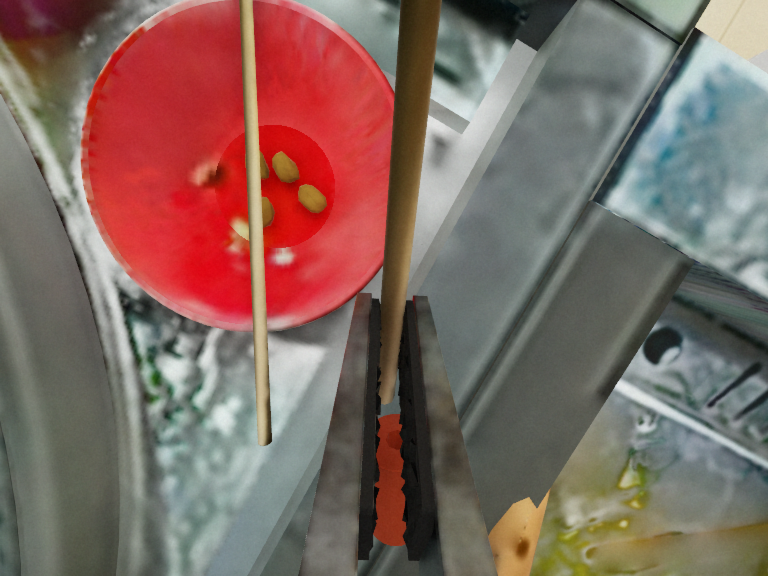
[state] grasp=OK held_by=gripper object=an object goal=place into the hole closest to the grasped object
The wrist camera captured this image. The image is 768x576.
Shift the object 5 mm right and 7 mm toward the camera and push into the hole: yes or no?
No. Swing the object's tail end 3° left and 11° away from the camera, pivoting on its leading end. Then make that move, and push it straight in.
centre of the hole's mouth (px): [397, 439]
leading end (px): [384, 397]
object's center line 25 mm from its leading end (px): [388, 347]
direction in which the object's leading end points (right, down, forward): [-0.05, 0.79, 0.61]
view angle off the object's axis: 34°
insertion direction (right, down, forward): [0.00, 0.89, 0.45]
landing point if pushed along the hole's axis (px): [384, 421]
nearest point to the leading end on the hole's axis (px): [398, 414]
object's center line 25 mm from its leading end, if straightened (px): [384, 336]
